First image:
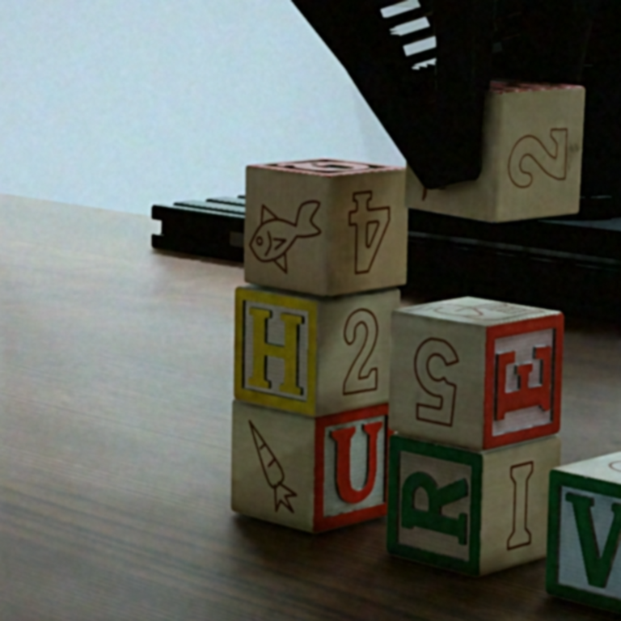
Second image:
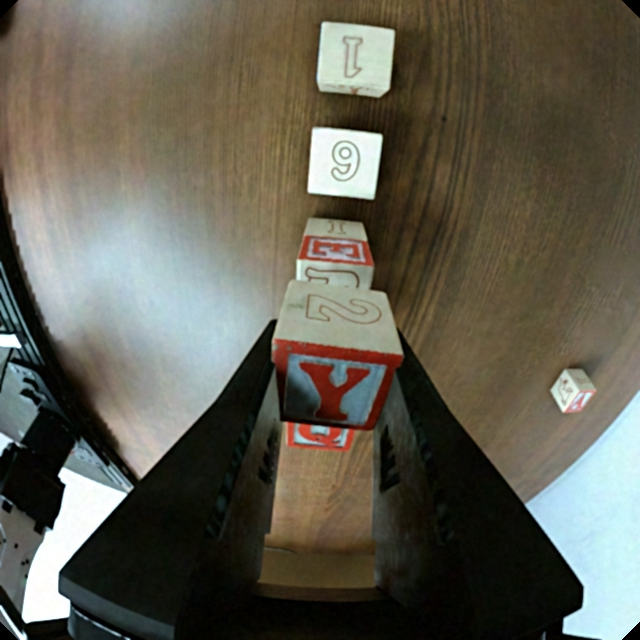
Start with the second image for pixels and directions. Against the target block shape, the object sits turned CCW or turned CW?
CW

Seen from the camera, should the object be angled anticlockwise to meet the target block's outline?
Yes

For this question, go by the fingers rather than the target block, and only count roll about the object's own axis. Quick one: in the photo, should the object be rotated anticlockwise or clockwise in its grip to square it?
It should be rotated anticlockwise in its grip.

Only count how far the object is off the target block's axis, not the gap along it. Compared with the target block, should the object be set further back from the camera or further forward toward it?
Further back

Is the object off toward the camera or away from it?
toward
